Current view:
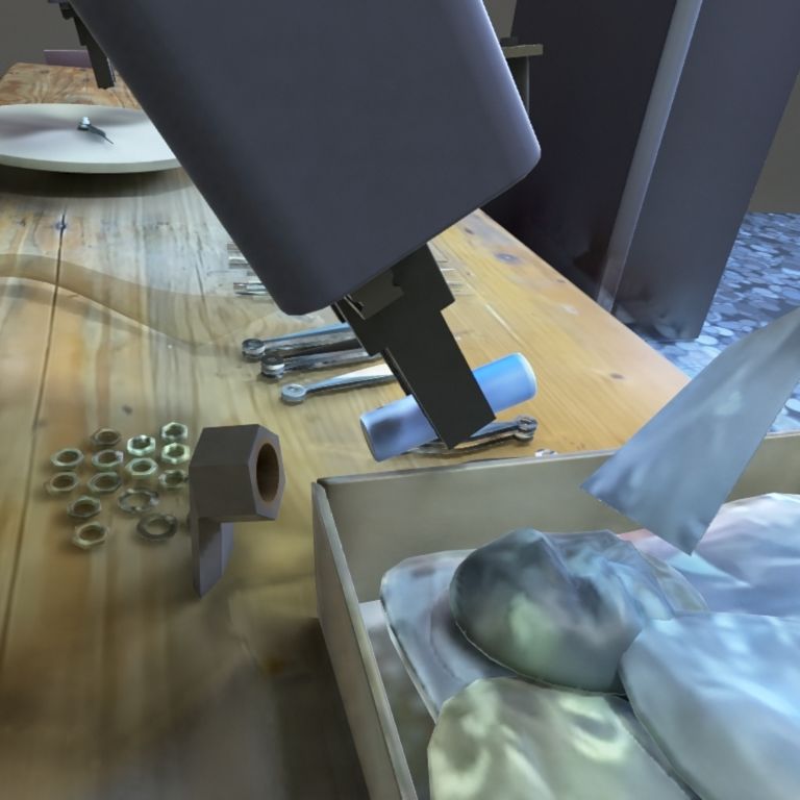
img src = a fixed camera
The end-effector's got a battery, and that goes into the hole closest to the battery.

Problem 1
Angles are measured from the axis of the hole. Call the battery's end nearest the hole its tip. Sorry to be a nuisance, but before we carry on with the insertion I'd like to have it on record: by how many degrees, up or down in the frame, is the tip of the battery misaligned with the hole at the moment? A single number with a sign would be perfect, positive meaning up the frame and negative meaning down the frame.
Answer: -19°

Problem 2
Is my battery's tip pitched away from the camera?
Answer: No.

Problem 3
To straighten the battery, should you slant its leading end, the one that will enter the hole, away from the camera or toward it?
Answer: away

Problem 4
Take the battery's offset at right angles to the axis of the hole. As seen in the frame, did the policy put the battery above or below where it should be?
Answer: Above

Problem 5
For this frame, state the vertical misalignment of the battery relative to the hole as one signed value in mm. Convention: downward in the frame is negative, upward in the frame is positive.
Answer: +8 mm
